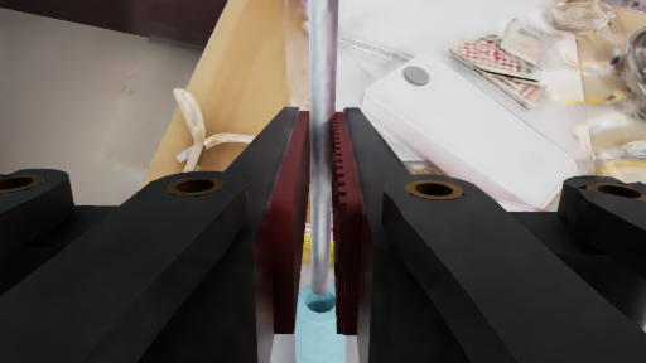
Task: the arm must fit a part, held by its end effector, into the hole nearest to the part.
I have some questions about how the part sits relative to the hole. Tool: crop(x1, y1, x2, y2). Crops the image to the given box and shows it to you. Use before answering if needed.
crop(230, 233, 360, 363)
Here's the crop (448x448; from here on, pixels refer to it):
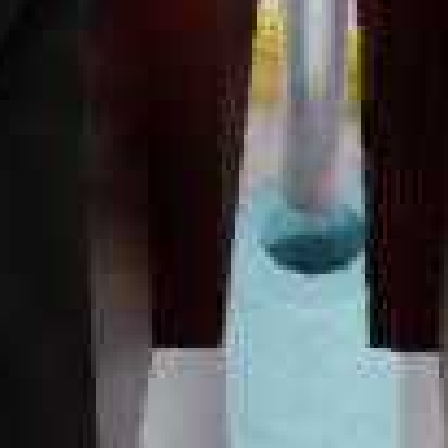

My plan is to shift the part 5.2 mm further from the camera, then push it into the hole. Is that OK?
No. That move goes the wrong way. Swing the part's rear end 8 degrees further from the camera, pivoting on its leading end. Move the part 5.2 mm nearer to the camera. Then slide it straight in.
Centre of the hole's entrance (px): (313, 234)
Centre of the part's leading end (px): (311, 189)
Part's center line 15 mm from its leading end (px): (313, 103)
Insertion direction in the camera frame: [0.00, 0.85, 0.53]
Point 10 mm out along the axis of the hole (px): (313, 167)
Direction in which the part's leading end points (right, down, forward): [-0.01, 0.76, 0.64]
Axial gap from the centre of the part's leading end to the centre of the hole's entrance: 1.4 mm
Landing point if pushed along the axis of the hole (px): (311, 199)
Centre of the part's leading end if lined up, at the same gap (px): (313, 225)
